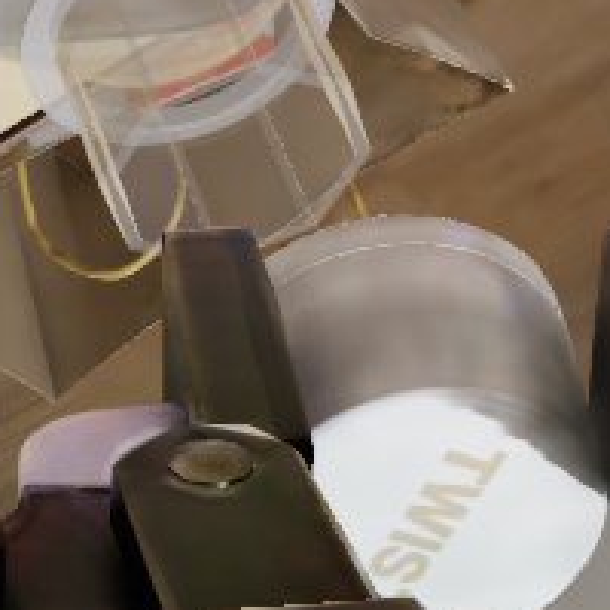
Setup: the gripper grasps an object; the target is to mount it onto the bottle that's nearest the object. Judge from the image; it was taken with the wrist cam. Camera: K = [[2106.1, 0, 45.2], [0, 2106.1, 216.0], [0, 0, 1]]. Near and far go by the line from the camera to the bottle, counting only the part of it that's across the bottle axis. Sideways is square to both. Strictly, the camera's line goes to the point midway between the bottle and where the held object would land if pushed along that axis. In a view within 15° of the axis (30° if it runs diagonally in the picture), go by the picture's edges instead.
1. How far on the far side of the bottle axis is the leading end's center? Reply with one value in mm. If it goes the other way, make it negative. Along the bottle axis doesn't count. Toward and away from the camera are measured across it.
5
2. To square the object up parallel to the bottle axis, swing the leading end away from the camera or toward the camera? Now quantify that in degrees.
15° toward
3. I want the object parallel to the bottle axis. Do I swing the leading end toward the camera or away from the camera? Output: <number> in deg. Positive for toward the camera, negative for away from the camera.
15
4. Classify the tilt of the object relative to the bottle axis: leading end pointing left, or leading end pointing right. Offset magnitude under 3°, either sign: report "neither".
Right
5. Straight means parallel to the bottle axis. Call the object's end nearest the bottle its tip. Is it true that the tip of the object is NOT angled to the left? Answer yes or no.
yes
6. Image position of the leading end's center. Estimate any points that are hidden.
(380, 360)
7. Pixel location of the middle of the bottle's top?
(238, 167)
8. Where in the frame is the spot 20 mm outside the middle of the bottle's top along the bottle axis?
(303, 325)
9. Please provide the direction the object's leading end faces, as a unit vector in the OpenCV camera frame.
[-0.04, -0.57, 0.82]
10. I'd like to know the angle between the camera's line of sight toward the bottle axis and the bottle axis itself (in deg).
48
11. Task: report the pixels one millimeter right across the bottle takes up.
10.7
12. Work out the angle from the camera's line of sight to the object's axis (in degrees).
40
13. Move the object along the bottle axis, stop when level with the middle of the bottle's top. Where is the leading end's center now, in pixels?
(300, 178)
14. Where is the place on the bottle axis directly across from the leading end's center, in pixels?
(314, 351)
